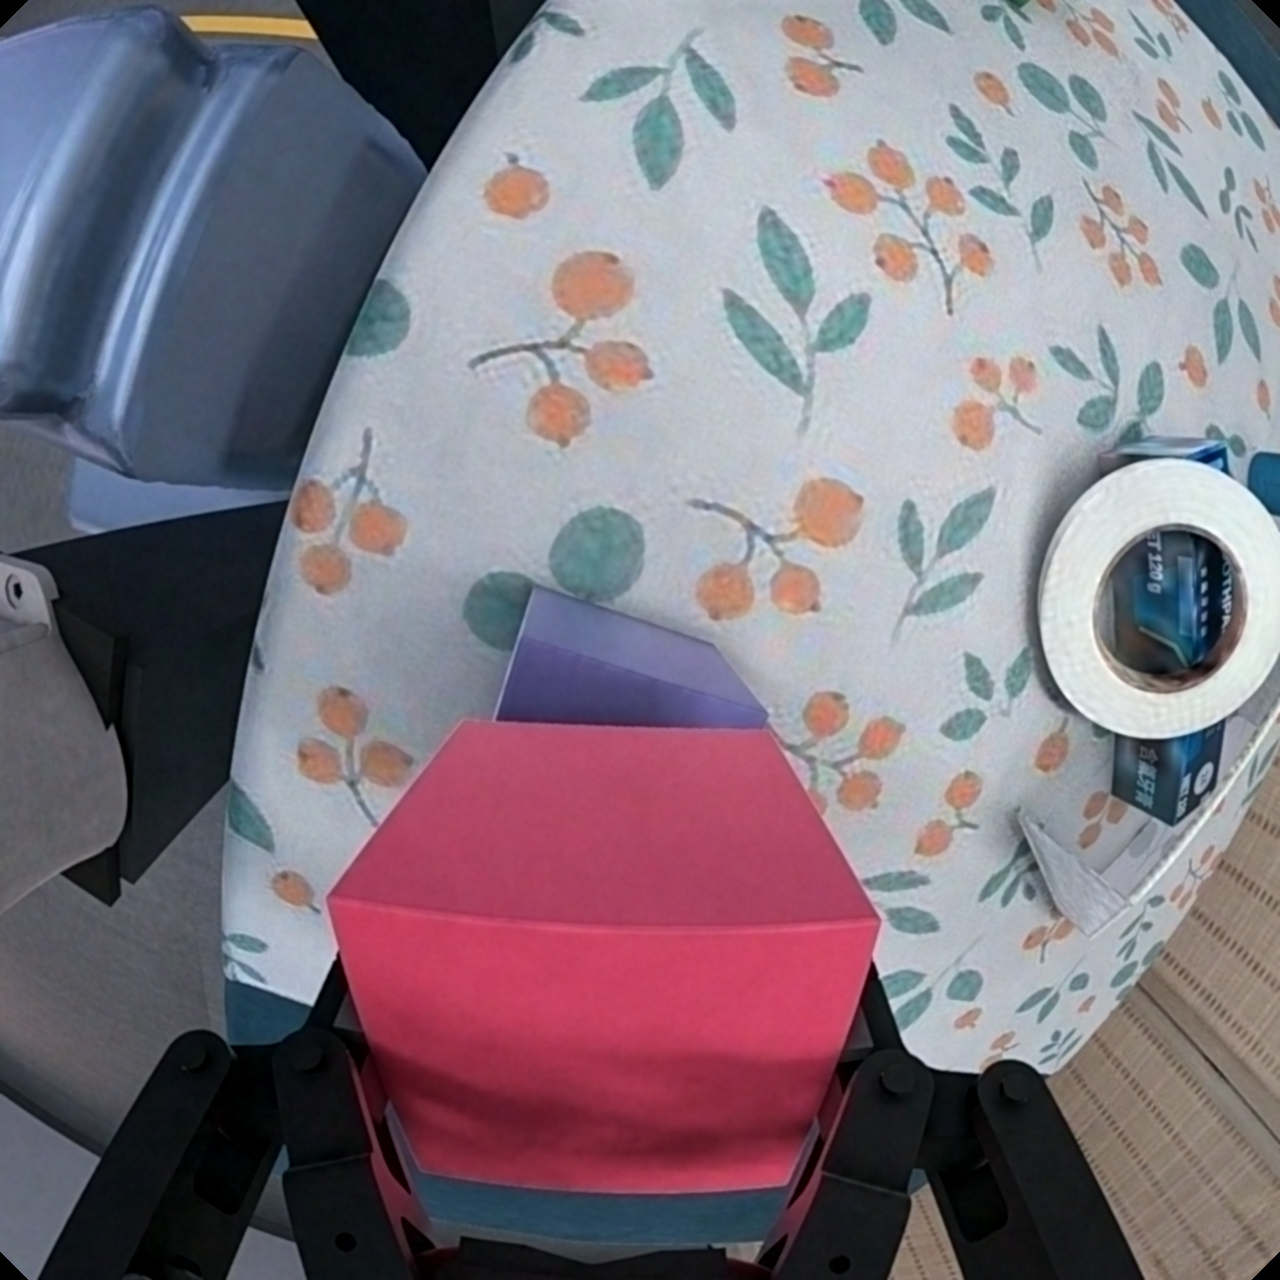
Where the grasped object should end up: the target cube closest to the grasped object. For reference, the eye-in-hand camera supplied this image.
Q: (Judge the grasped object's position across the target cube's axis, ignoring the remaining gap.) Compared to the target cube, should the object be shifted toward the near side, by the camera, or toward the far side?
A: Toward the near side, 3.8 mm.

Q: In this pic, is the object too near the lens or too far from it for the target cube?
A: Too far

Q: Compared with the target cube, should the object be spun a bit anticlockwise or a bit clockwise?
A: clockwise

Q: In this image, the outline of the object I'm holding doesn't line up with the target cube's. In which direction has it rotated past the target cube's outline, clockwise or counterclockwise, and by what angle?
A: Counterclockwise, 18°.

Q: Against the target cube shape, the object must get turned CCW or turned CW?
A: CW

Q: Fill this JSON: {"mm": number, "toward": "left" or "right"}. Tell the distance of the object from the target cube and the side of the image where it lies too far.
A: {"mm": 1.0, "toward": "left"}

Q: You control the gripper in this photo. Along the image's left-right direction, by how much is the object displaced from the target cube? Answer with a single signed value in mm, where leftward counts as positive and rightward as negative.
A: +1.0 mm

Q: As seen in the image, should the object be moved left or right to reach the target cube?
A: Right

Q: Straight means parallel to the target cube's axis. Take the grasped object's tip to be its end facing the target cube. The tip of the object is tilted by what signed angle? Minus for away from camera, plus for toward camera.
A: -4°

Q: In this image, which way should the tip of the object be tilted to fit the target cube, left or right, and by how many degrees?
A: Left, 5 degrees
